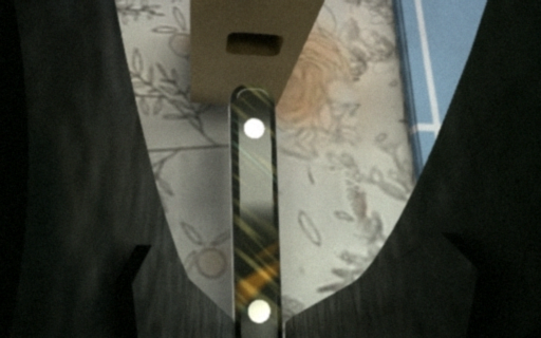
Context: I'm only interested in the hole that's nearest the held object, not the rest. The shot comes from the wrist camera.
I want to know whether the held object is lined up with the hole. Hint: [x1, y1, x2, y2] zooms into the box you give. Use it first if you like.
[130, 0, 420, 290]
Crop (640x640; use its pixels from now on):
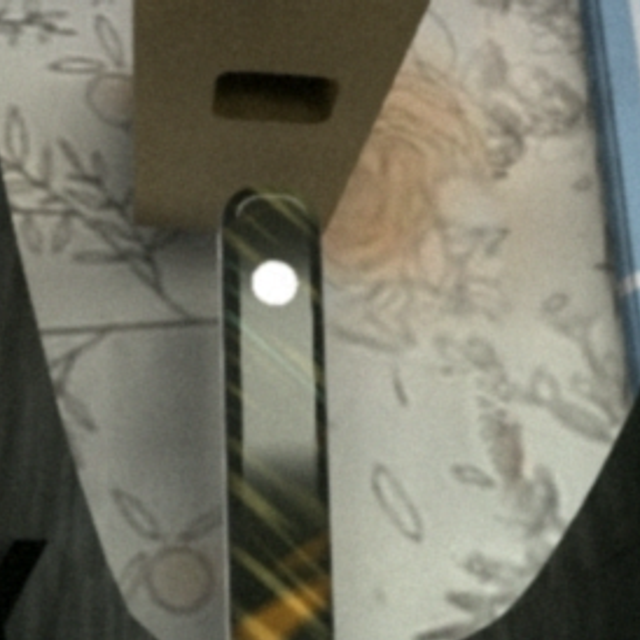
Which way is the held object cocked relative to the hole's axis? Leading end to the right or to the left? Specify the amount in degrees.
Left, 1°
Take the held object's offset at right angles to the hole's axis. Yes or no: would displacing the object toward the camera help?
Yes
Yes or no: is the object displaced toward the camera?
No
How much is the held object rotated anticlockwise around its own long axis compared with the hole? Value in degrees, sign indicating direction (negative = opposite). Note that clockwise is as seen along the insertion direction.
1
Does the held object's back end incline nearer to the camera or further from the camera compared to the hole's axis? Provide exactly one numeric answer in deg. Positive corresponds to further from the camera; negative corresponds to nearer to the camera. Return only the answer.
4
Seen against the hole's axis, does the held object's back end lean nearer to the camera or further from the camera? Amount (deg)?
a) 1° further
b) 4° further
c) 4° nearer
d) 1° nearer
b
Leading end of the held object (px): (267, 193)
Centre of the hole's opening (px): (275, 98)
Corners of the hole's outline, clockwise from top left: (217, 69), (344, 78), (326, 125), (210, 118)
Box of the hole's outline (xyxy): [210, 69, 344, 125]
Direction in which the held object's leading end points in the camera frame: [-0.03, -0.98, 0.20]
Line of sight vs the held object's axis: 68°
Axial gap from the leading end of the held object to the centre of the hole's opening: 0.0091 m
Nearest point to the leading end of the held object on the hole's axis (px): (276, 166)
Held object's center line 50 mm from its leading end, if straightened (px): (274, 600)
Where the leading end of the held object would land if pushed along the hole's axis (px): (266, 128)
